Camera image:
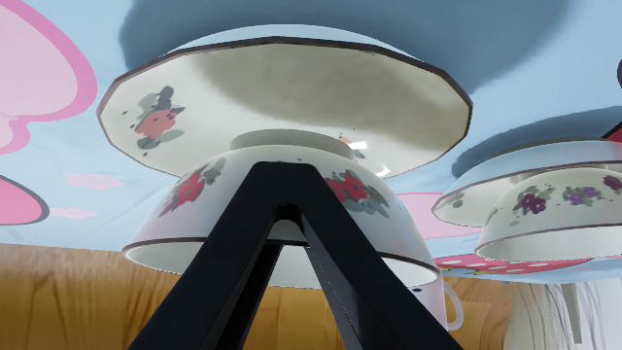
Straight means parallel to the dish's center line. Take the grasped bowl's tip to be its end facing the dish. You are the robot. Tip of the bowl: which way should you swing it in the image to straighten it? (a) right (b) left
b
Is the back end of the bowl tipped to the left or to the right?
left
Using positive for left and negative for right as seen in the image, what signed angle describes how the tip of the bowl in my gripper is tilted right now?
-5°
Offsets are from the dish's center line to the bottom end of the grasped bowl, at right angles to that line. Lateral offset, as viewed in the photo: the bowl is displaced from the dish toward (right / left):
Right
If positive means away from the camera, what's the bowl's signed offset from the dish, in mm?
-2.1 mm
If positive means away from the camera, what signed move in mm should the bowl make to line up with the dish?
+2.1 mm
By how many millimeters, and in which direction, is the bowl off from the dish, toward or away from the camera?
2.1 mm toward the camera
